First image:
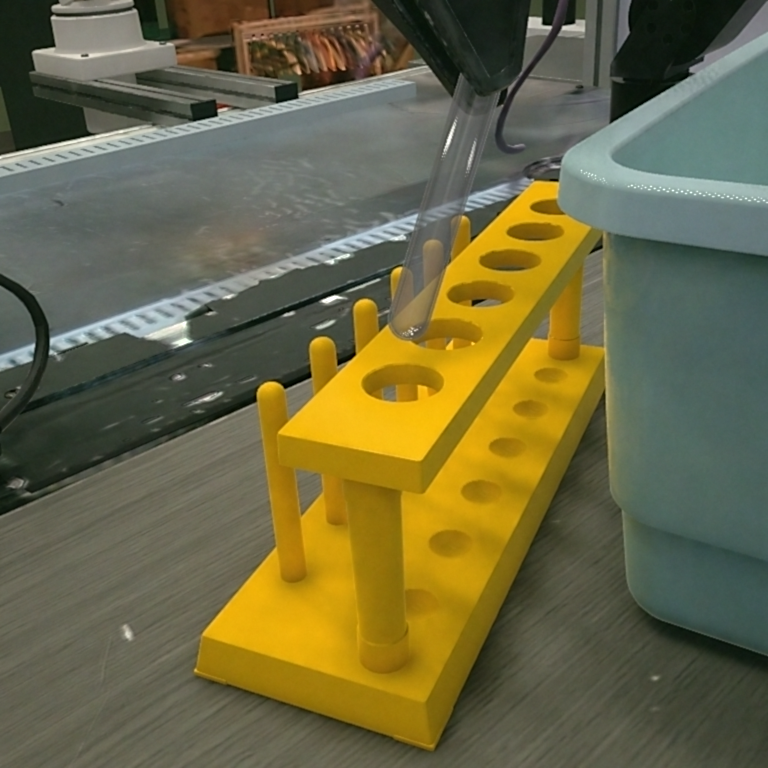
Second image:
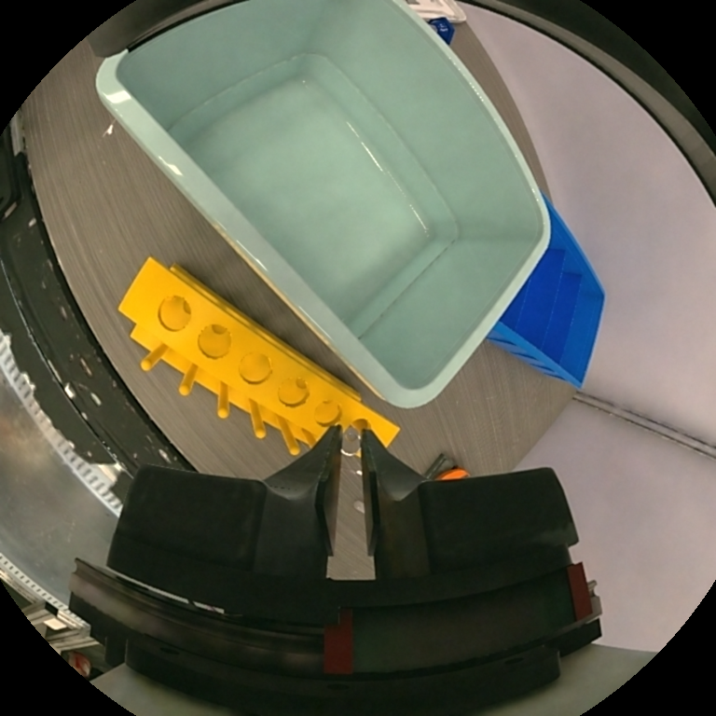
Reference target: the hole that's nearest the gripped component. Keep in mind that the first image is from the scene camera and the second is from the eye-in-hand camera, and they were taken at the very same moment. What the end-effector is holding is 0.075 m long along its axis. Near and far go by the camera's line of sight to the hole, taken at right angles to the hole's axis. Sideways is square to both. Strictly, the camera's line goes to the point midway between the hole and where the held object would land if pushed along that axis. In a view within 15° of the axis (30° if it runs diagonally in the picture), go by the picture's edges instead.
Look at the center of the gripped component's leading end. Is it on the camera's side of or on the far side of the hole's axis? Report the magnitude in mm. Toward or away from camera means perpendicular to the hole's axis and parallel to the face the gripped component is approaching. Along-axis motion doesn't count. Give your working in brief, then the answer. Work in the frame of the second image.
The second image: leading end at [351, 434], hole at [359, 431]
The first image: leading end at [402, 340], hole at [403, 381]
Let g be the gap along the axis, d the offset away from the second image's camera, and s the offset to the right in the second image
s ≈ -6.3 mm
In the second image it looks -2.1 mm out along the axis: 0.61 g + 0.79 d + 0.02 s = -2.1
In the first image it looks 11.3 mm out along the axis: 0.88 g - 0.36 d - 0.3 s = 11.3
Solving: g = 7.3 mm, d = -8.2 mm
So: 8.2 mm to the camera's side

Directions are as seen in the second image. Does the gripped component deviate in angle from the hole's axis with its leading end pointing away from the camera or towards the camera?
Away

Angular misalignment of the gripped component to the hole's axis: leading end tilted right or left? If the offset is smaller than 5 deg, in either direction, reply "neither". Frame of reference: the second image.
neither

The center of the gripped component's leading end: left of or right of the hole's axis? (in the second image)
Left
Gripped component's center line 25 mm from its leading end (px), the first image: [429, 252]
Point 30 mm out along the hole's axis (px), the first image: [398, 275]
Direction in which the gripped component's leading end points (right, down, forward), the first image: [-0.29, 0.96, -0.01]
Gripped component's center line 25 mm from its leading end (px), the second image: [351, 436]
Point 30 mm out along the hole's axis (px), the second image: [377, 449]
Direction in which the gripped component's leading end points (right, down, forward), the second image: [-0.02, 0.20, 0.98]
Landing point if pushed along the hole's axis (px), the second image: [347, 430]
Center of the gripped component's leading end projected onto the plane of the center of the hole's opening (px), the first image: [403, 364]

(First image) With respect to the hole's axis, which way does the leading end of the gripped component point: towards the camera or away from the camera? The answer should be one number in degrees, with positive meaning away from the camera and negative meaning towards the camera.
-29
